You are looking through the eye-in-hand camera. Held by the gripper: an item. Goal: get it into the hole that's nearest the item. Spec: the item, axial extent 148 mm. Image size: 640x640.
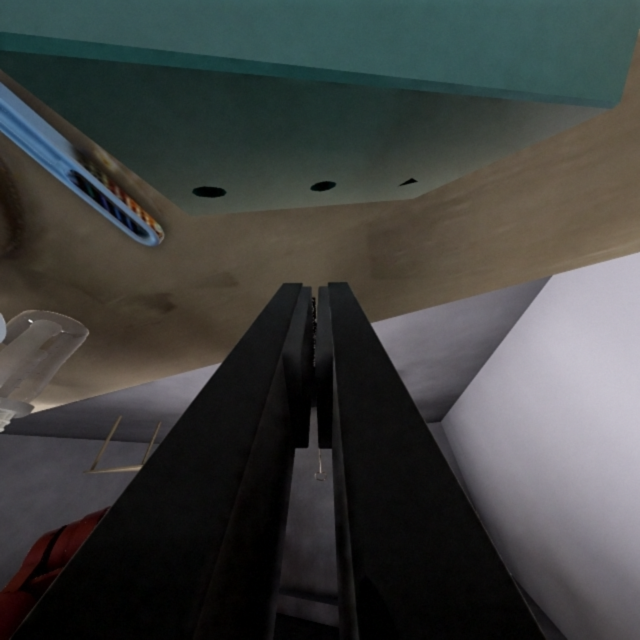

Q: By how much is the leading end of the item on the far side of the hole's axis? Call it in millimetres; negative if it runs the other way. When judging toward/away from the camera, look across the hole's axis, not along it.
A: -0.3

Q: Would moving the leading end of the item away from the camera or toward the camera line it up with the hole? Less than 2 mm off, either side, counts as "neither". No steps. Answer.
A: neither

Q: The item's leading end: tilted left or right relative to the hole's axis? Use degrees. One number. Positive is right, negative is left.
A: 7

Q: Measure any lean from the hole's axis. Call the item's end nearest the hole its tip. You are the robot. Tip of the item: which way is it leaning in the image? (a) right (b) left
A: a

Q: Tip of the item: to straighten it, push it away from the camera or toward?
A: Away
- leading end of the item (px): (313, 297)
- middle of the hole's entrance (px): (323, 186)
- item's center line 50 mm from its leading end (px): (317, 395)
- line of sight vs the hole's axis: 73°
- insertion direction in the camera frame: [-0.14, -0.94, -0.30]
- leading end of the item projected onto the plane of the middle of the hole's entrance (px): (297, 190)
